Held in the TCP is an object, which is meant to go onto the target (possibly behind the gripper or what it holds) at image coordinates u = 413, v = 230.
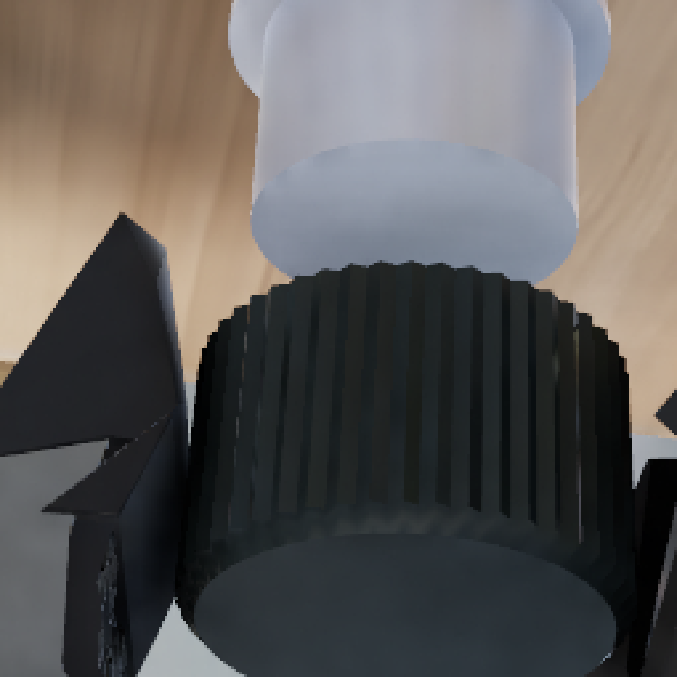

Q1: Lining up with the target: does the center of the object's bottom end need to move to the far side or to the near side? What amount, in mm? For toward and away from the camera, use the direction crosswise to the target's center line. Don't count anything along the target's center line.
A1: Far side, 5.1 mm
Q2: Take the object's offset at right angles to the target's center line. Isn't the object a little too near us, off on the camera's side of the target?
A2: Yes
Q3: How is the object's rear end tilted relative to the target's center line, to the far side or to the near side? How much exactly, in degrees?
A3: Near side, 4°
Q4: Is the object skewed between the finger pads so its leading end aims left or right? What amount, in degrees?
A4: 0°
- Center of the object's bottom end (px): (412, 383)
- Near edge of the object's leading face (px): (416, 260)
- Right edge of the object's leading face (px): (628, 390)
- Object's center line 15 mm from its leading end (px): (406, 569)
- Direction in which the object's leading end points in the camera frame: [0.04, -0.81, 0.58]
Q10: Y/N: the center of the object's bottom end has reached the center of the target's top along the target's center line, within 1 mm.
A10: No
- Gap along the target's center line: 16.2 mm
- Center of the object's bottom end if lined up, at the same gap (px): (408, 414)
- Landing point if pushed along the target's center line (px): (418, 196)
